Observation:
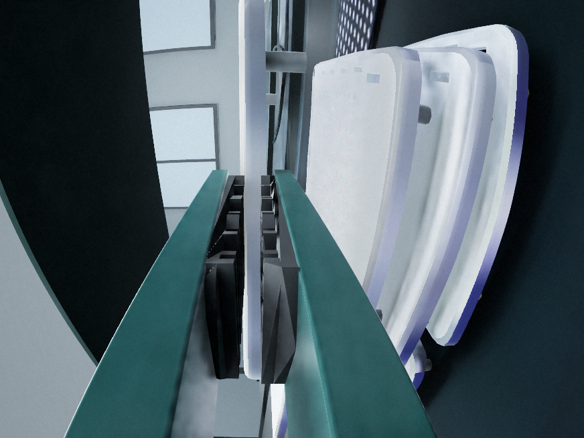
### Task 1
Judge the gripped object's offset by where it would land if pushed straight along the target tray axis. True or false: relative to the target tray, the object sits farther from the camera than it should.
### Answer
False

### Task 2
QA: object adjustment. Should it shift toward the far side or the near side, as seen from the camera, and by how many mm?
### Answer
Far side, 9.8 mm
